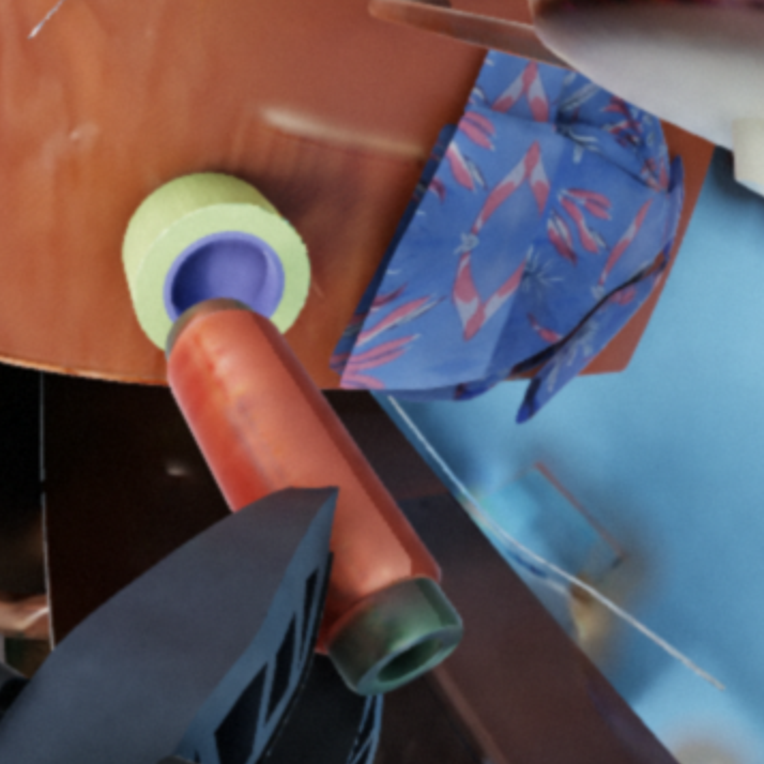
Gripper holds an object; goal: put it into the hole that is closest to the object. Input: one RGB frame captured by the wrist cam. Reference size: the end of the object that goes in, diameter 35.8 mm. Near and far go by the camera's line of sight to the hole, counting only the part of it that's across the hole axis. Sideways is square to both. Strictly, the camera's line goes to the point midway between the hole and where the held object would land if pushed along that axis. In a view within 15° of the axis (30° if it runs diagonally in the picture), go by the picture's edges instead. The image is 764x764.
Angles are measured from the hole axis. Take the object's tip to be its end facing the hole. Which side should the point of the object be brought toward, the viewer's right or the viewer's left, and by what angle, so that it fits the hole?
The viewer's right, 3.7°
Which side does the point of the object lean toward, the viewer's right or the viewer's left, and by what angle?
The viewer's left, 3.7°
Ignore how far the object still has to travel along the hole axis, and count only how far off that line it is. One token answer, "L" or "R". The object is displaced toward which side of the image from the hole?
L
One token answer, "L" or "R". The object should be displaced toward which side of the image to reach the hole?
R
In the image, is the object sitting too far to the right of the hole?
No
